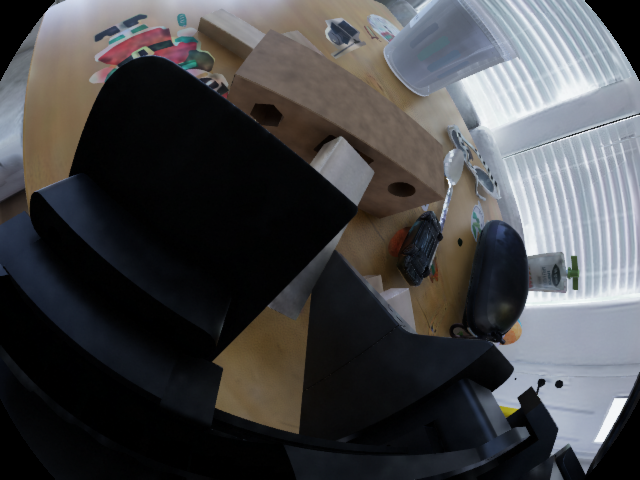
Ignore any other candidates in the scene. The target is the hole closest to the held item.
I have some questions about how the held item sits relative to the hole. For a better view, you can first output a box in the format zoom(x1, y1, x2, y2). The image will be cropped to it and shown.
zoom(280, 100, 400, 220)
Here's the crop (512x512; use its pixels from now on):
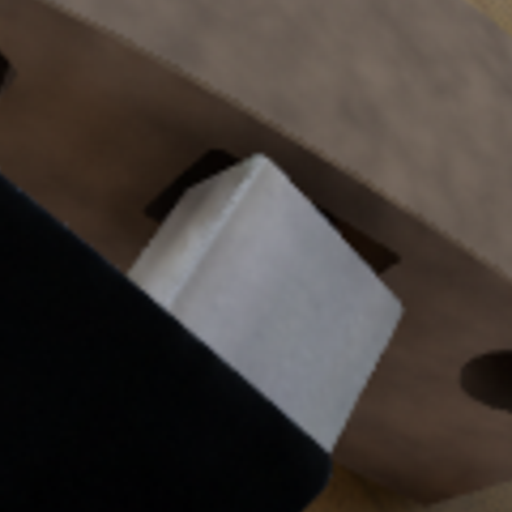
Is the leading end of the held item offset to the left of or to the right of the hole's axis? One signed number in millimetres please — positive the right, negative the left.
3.0
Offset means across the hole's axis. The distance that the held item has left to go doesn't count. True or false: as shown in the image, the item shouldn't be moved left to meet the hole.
False
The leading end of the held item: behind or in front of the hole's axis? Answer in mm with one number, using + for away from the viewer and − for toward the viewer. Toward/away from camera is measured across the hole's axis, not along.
-4.2
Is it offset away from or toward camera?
Toward
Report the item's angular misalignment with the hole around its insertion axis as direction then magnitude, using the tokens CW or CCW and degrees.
CW 8
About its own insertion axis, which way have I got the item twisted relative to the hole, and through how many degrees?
Clockwise, through 8 degrees.
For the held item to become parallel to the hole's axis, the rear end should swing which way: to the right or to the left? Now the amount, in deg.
16 degrees right
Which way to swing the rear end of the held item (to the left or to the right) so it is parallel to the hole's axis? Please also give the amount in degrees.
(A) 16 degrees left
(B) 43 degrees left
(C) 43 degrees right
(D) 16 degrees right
D
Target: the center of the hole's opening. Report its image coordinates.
(271, 233)
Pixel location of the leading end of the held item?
(295, 247)
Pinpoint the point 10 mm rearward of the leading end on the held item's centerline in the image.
(257, 311)
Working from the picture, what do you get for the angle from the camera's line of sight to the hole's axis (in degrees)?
53
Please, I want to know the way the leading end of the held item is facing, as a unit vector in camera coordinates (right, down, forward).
[0.47, -0.84, 0.28]
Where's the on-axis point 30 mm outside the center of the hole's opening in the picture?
(224, 460)
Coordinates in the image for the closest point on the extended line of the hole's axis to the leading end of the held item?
(265, 263)
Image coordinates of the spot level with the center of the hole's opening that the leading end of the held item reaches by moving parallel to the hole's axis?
(301, 217)
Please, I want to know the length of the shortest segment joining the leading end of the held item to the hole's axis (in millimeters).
5.2
